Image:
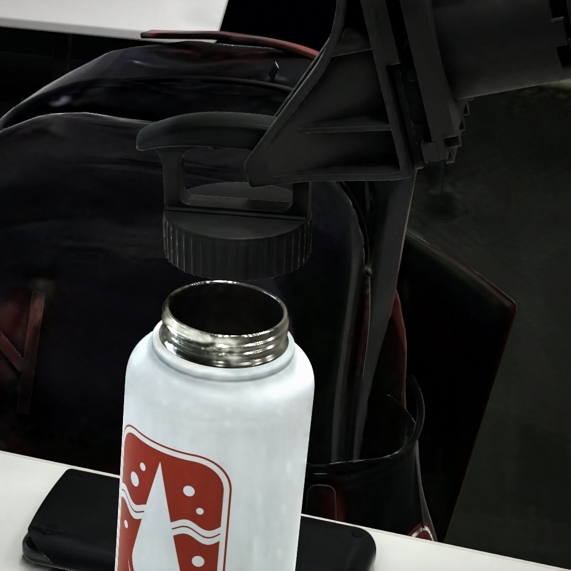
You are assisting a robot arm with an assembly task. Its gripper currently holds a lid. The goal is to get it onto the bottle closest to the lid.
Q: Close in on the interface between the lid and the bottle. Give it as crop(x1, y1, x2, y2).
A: crop(60, 50, 390, 380)
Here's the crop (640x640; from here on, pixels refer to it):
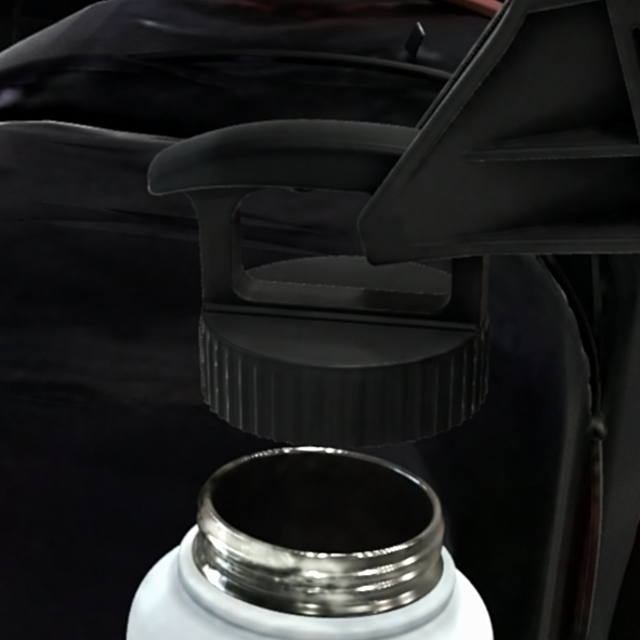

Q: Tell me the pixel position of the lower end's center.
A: (344, 390)

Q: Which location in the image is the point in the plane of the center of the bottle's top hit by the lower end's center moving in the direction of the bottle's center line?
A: (335, 495)

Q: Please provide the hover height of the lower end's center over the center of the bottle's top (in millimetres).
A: 28.6 mm

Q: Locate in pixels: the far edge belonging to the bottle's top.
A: (327, 445)

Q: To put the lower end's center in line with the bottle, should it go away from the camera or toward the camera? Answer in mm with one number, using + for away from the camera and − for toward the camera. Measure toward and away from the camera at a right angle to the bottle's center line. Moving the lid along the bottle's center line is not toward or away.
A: -2.7

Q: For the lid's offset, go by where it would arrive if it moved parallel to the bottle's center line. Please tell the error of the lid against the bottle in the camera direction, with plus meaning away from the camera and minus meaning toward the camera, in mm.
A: +2.7 mm

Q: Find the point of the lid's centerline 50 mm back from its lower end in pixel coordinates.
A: (345, 195)

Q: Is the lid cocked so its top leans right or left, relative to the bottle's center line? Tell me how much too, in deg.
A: Left, 4°

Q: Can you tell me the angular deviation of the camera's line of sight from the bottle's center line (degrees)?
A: 63°

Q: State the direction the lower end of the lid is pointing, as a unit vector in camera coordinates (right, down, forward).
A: [-0.01, 0.91, 0.42]

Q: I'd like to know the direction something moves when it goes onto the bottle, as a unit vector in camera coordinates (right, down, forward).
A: [-0.09, 0.89, 0.45]

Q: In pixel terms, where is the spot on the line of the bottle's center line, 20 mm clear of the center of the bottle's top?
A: (328, 425)

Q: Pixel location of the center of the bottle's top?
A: (322, 499)

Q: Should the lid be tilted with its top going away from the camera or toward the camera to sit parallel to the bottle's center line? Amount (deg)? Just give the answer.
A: Toward, 2°

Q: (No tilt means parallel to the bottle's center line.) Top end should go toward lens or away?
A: toward

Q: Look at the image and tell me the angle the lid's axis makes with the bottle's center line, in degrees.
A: 5°
